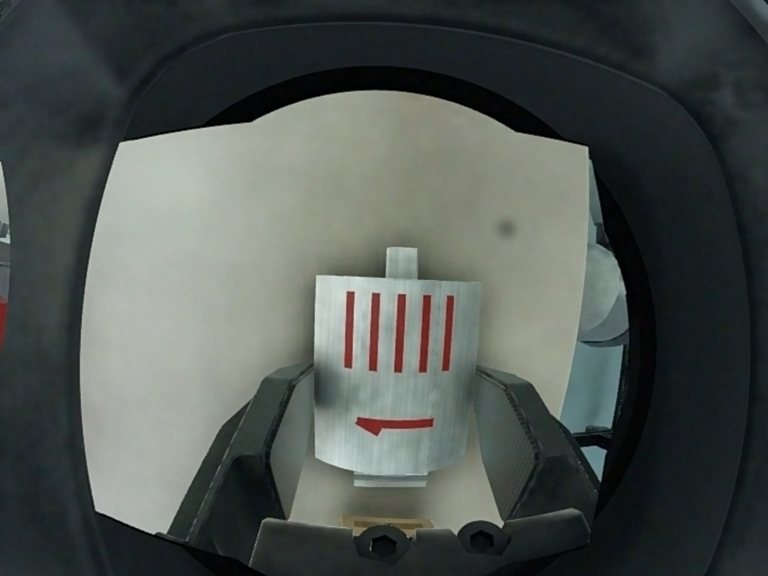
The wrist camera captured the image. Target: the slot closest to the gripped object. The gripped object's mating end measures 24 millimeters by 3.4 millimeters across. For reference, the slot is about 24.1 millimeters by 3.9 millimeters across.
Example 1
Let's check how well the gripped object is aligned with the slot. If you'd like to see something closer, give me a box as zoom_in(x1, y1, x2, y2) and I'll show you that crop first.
zoom_in(200, 116, 660, 576)
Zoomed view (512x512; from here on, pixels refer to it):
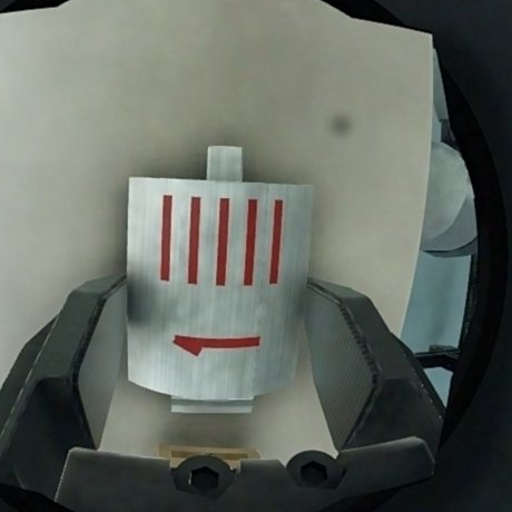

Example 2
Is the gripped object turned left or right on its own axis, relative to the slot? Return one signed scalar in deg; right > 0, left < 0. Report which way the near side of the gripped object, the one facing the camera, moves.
-4

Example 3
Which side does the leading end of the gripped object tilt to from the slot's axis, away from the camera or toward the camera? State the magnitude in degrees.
8° away

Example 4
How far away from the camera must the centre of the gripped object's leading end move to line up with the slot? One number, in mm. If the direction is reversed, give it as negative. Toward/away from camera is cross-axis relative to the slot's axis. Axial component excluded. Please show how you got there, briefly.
Leading end at (211, 410), slot at (210, 456)
Gap along the axis ≈ 17.3 mm
Pushed straight in, it lands at (203, 454)
Its miss has a component of 0.4 px away from the camera
Scale that way ≈ 1.67 px/mm
Offset = 0.4 / 1.67 = 0.2 mm
=> -0.2

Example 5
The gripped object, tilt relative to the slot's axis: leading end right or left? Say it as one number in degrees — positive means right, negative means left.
+5

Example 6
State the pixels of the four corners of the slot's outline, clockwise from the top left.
(172, 450), (246, 453), (248, 460), (172, 457)

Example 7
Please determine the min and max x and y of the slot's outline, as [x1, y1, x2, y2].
[172, 450, 248, 460]

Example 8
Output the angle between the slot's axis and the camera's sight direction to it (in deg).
55

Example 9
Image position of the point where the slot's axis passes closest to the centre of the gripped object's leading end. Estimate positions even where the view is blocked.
(219, 411)

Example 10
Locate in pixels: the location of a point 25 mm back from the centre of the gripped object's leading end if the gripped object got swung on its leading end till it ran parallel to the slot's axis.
(224, 335)
